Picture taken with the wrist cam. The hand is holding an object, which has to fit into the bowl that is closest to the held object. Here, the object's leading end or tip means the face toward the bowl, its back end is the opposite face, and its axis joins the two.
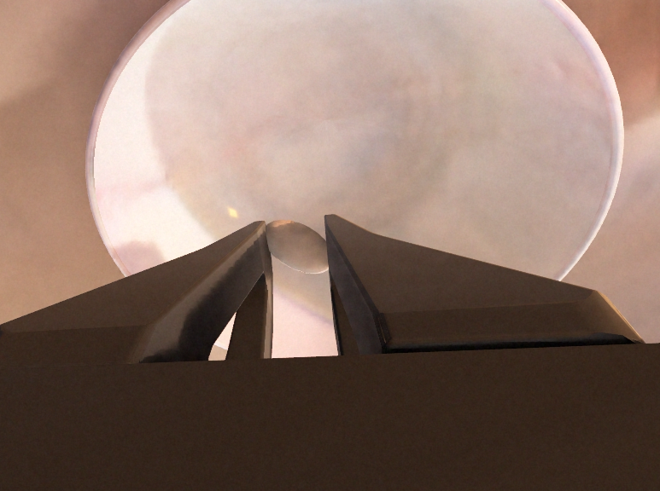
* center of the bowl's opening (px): [327, 221]
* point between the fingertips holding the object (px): [297, 241]
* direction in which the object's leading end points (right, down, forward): [0.03, -0.63, 0.78]
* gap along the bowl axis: 3.3 mm
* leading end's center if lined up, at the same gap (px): [327, 230]
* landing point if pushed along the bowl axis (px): [298, 236]

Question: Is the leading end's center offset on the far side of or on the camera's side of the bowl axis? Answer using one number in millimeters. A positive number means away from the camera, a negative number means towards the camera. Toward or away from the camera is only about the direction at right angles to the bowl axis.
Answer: 4.5

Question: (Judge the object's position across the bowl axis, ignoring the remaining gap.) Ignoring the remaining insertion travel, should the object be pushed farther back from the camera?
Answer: No.

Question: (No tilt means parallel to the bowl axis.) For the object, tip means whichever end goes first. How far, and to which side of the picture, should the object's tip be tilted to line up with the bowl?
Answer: 7° to the right

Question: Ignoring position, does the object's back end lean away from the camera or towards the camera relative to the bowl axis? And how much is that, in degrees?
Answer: 1 deg towards
